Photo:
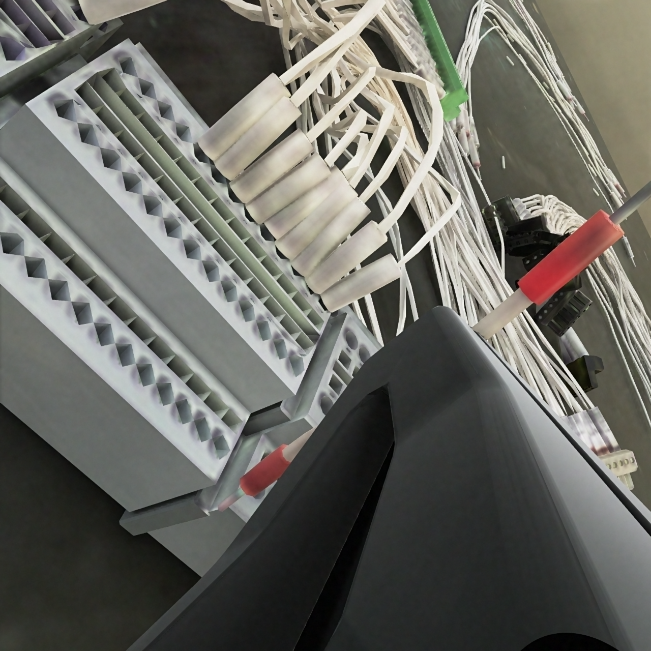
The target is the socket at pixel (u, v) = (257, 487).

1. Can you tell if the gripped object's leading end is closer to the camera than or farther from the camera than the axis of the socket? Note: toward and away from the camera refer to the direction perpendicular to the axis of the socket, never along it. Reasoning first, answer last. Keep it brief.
Leading end at (220, 508), socket at (257, 487)
Gap along the axis ≈ 9.9 mm
Pushed straight in, it lands at (181, 519)
Its miss has a component of 80.8 px closer to the camera
Scale that way ≈ 4.11 px/mm
Offset = 80.8 / 4.11 = 19.7 mm
So: closer
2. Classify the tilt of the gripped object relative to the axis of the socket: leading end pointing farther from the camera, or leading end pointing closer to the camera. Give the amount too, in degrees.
3° farther
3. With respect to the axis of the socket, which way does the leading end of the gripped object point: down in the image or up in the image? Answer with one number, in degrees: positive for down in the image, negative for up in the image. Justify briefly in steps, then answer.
Leading end at (220, 508)
50 mm back along its center line: (446, 336)
If it were straight, that would be at (498, 427)
The difference has a component of 101.6 px up in the image
At about 8.31 px/mm, that's 101.6 / 8.31 = 12.2 mm
Its back end leans asin(12.2 / 50) = 14° that way, so its leading end points down in the image
So: +14
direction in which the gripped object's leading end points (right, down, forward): [-0.64, 0.56, 0.53]
